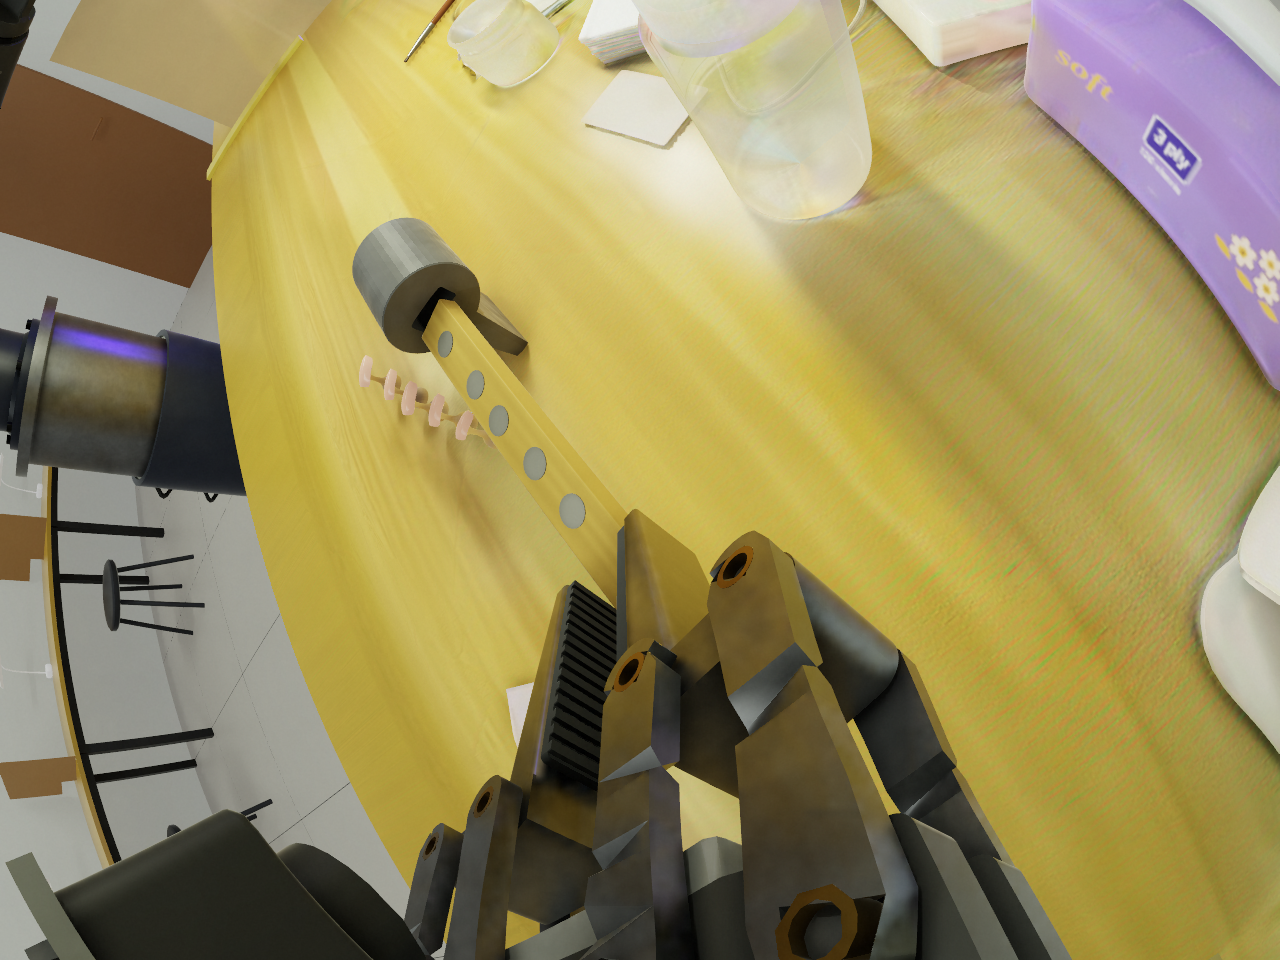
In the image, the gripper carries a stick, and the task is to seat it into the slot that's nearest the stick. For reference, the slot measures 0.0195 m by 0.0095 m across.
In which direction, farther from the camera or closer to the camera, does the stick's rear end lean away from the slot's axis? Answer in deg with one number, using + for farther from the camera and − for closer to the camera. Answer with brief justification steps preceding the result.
If it were straight, the stick would be seen about 42° from end-on
It's seen about 40° from end-on
Its rear end leans 42 - 40 = 2° closer to the camera, so its leading end points farther from the camera
Answer: -2
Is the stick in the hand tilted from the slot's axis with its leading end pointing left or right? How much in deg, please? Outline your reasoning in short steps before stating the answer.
Leading end at (437, 319)
50 mm back along its center line: (496, 399)
If it were straight, that would be at (498, 401)
The difference has a component of 0.3 px left
At about 3.07 px/mm, that's 0.3 / 3.07 = 0.1 mm
Its rear end leans asin(0.1 / 50) = 0° that way
Answer: 0°
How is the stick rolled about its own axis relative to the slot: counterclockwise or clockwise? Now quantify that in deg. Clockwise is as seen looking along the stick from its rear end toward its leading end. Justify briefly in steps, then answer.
Across its leading end, its midline runs from (428, 338) to (447, 299)
Matched to the slot, that would run from (424, 337) to (451, 300)
So it's rolled about 13° counterclockwise
Answer: counterclockwise, 13°
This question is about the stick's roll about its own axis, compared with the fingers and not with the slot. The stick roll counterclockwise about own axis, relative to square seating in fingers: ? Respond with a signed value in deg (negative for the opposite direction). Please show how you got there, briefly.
Across its leading end, its midline runs from (428, 338) to (447, 299)
Square in the fingers, that would run from (424, 337) to (452, 300)
So it's rolled about 14° counterclockwise
Answer: 14
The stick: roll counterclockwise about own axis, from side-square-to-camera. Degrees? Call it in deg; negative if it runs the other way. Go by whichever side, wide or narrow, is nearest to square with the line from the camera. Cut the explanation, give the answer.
36
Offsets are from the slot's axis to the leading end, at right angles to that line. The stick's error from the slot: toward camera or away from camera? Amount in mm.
Away from camera, 3.2 mm.
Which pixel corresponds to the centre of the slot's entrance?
(433, 310)
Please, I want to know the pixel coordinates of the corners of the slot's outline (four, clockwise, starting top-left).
(439, 285), (456, 294), (427, 333), (409, 326)
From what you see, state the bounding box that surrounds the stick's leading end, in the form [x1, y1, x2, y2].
[420, 297, 455, 340]
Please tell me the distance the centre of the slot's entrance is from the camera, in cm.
21.9 cm
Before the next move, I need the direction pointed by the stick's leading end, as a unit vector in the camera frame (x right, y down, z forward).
[-0.60, -0.69, 0.41]
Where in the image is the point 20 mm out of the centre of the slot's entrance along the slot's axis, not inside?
(454, 339)
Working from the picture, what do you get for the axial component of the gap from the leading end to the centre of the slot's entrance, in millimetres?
2.2 mm
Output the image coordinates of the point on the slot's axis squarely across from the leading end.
(435, 313)
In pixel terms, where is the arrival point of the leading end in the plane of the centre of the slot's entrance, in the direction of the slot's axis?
(435, 316)
